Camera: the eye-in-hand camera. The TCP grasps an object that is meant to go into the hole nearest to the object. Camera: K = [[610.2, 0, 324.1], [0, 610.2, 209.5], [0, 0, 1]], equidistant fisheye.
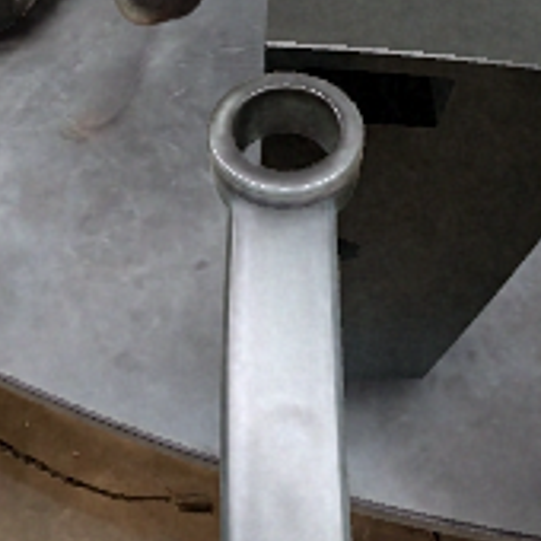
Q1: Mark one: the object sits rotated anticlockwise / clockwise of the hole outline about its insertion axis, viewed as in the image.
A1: anticlockwise
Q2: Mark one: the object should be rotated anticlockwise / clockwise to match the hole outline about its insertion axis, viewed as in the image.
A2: clockwise
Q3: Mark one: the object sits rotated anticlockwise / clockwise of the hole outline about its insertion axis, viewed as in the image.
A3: anticlockwise
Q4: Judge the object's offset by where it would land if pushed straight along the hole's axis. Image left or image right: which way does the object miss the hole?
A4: Image left
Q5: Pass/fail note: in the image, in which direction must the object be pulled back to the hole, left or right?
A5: Right
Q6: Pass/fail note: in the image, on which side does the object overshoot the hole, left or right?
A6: Left
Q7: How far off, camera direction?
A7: 3.2 mm too close to the camera.
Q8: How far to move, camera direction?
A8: 3.2 mm away from the camera.
